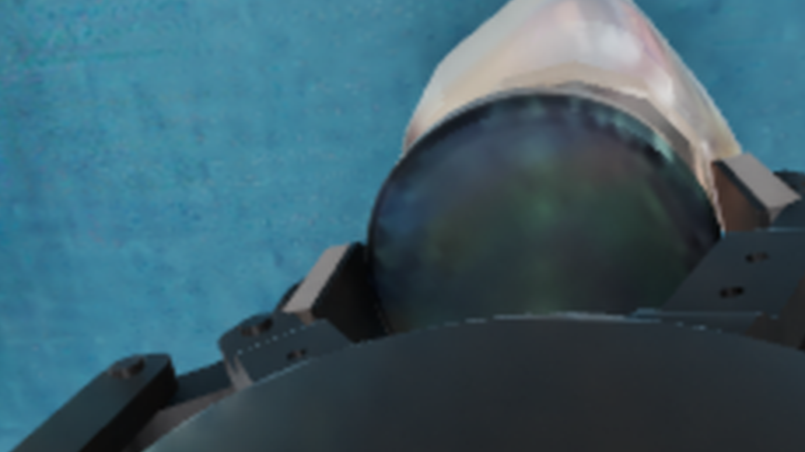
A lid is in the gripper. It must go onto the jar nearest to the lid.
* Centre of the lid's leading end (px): (542, 253)
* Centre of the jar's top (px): (572, 210)
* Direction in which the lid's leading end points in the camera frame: [0.12, -0.19, 0.97]
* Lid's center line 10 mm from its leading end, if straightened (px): (543, 276)
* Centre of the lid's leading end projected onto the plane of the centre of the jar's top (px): (542, 212)
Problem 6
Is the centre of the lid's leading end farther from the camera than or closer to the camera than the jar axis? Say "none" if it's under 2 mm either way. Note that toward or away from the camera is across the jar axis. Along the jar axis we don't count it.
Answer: none
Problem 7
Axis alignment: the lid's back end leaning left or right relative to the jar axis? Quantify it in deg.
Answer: 0.7° right
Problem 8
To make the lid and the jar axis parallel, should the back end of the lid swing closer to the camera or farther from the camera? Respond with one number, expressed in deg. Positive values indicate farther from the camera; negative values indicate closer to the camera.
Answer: 6.1
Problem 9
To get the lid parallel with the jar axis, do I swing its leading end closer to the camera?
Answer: Yes
